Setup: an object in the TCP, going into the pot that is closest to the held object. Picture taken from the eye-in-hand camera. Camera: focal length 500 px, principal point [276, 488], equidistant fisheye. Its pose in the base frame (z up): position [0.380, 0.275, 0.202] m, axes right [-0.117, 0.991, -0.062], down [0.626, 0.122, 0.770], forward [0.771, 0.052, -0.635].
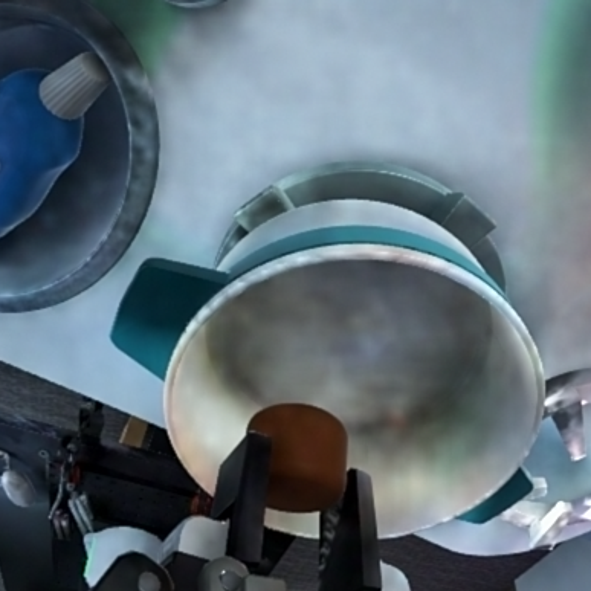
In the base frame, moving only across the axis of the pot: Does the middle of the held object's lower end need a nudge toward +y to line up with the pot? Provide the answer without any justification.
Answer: yes
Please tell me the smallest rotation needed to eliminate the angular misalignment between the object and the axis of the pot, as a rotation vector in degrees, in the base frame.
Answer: [-1, -15, 0]
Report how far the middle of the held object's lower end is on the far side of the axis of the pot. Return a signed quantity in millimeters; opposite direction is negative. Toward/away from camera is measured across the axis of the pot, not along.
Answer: -6
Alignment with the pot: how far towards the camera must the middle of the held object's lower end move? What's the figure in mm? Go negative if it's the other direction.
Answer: -6
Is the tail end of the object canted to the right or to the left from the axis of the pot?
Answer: left
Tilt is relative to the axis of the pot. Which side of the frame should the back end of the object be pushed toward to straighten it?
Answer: Right
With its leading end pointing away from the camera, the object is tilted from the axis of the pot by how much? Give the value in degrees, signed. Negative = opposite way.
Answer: -15
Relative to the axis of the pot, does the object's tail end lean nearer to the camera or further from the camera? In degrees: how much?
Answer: further, 15 degrees
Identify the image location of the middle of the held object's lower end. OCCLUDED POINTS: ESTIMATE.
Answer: [298, 426]
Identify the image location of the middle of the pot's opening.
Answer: [356, 433]
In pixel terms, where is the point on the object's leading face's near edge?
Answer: [294, 399]
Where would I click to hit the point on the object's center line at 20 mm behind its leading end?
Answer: [291, 485]
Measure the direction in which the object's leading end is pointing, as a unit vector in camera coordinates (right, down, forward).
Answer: [0.11, -0.90, 0.41]
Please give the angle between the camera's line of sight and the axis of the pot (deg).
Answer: 44 degrees
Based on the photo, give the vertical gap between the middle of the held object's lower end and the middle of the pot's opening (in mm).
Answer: 3 mm
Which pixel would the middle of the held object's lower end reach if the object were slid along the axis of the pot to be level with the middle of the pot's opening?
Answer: [298, 419]
